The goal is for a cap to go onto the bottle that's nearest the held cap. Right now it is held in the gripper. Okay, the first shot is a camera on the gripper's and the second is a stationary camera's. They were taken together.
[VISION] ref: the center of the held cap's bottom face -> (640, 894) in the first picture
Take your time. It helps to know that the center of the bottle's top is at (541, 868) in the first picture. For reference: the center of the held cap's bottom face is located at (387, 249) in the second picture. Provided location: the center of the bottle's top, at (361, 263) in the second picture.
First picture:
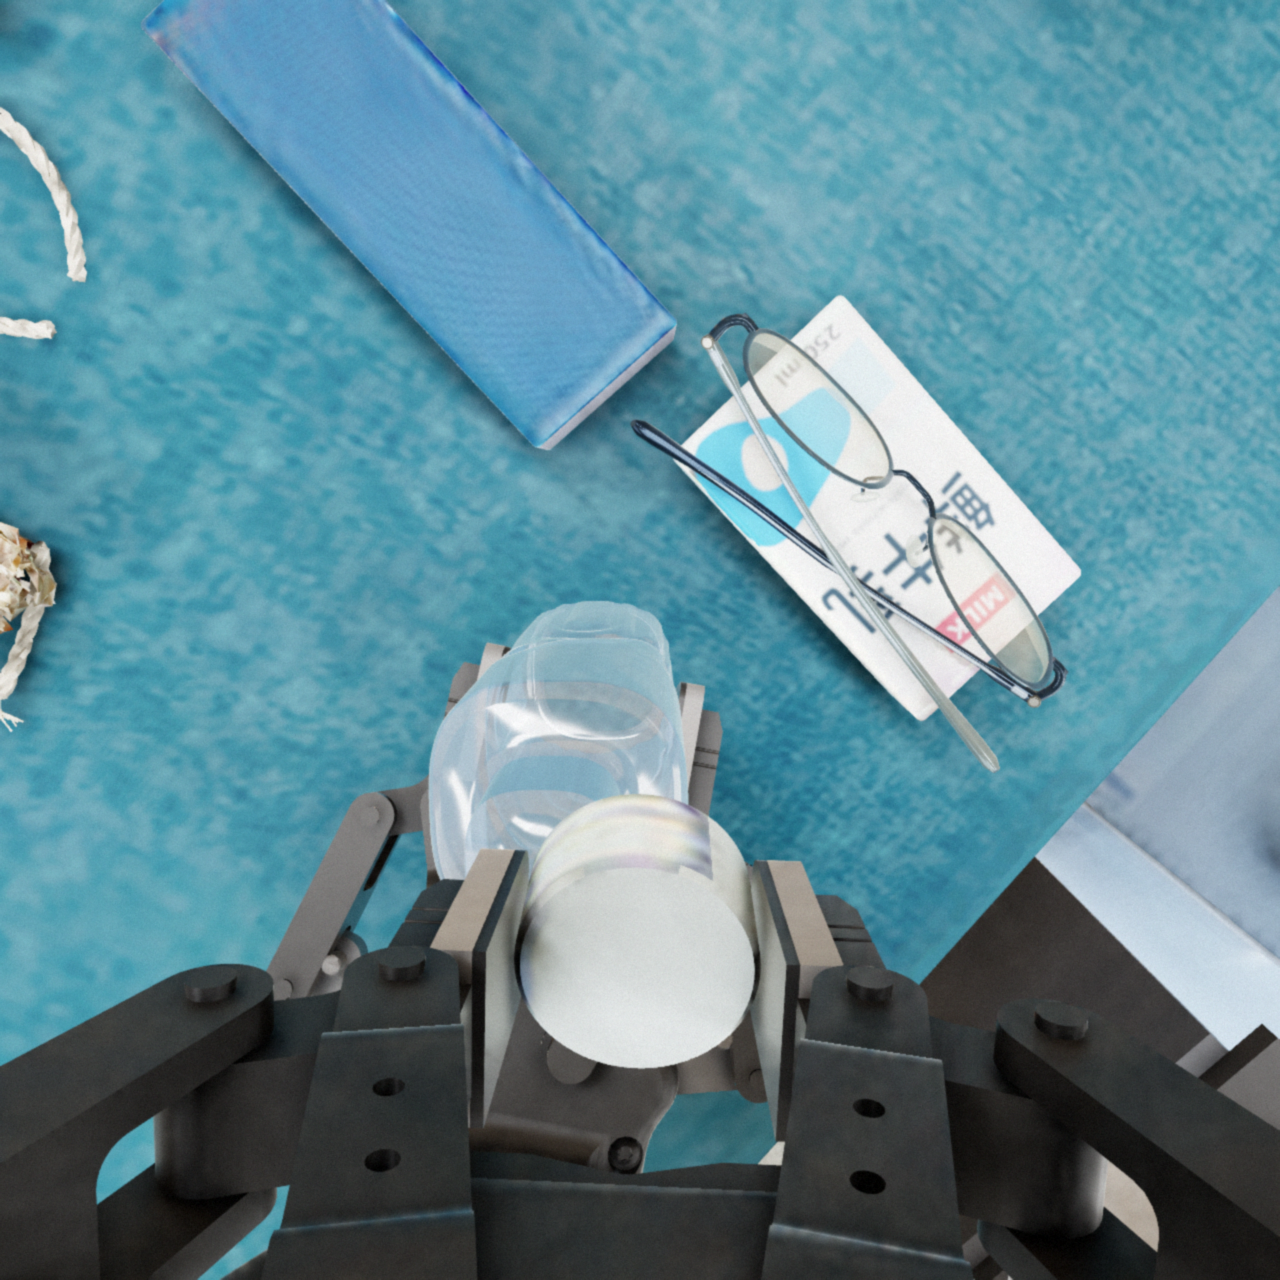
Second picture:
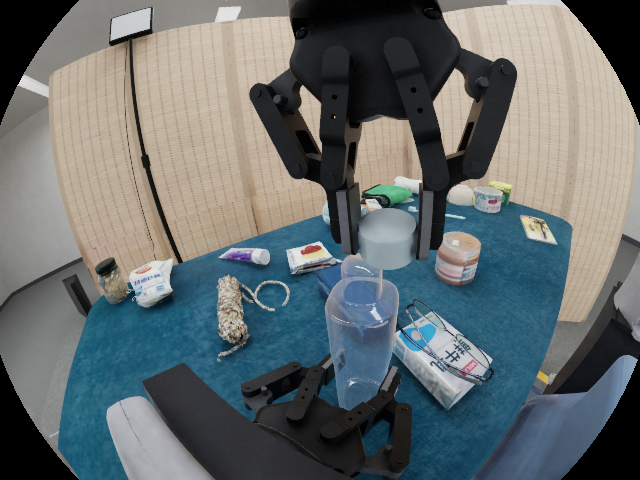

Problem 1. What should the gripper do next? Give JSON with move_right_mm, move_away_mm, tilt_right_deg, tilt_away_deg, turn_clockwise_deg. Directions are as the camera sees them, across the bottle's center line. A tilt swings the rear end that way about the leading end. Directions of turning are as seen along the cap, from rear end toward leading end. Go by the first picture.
{"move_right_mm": -15.9, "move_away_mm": 2.7, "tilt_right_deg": -2, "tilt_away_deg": -11, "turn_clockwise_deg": 0}
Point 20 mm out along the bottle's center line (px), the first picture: (526, 920)
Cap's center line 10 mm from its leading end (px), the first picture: (638, 935)
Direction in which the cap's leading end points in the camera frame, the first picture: [0.02, -0.35, 0.94]
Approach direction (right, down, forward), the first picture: [0.01, -0.16, 0.99]
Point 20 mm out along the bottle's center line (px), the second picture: (360, 234)
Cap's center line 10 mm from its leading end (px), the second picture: (387, 235)
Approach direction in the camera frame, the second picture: [0.12, 0.90, 0.43]
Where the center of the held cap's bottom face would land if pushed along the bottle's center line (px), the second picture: (387, 265)
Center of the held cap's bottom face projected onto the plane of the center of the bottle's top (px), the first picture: (640, 867)
